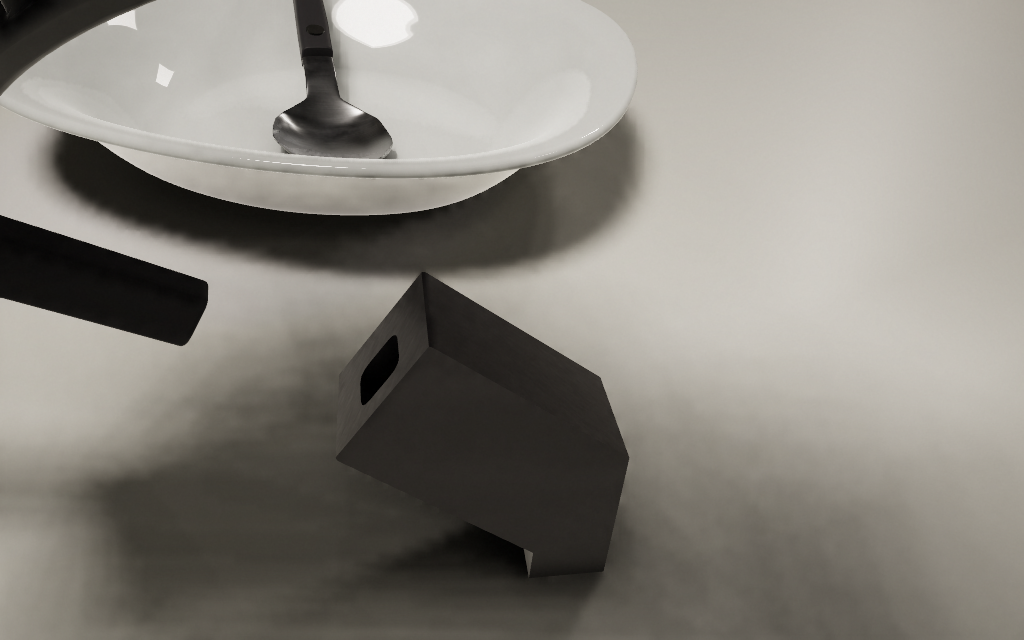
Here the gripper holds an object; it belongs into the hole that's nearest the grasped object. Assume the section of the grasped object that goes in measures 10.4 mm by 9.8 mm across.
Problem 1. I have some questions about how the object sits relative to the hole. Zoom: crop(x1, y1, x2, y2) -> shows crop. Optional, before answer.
crop(0, 100, 530, 630)
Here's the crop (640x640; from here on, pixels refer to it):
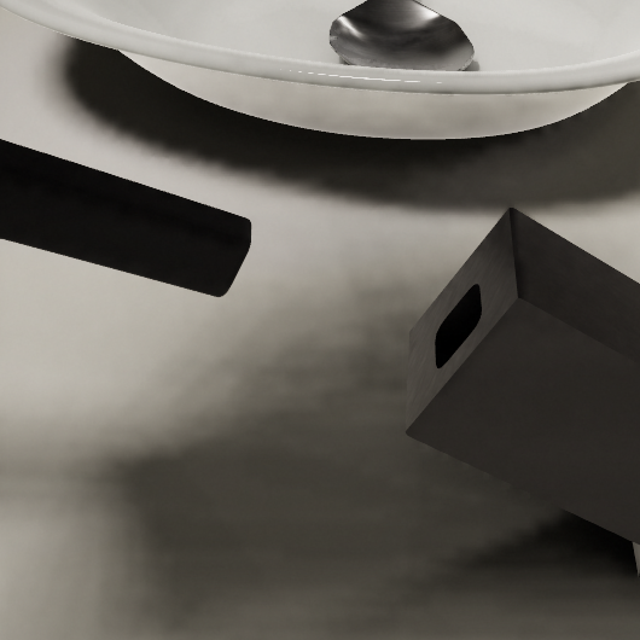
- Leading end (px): [240, 260]
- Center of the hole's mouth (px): [457, 325]
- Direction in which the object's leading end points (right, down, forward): [0.85, 0.30, 0.43]
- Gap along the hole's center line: 31.2 mm
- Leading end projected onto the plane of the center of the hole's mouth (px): [440, 362]
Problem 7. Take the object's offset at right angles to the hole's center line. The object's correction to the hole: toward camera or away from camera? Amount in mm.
Away from camera, 1.2 mm.
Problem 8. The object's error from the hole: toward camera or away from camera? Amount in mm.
Toward camera, 1.2 mm.
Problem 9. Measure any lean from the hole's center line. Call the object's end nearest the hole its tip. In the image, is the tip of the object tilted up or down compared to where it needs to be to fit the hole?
up
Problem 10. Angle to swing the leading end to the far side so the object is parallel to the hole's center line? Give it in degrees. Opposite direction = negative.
+0.5
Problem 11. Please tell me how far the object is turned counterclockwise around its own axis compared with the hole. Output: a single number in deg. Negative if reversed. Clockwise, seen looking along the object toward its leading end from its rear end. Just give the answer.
+4.1
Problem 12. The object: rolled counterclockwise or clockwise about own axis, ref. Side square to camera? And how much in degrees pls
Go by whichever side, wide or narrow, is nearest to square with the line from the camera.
29.7° clockwise
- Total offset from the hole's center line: 6.0 mm
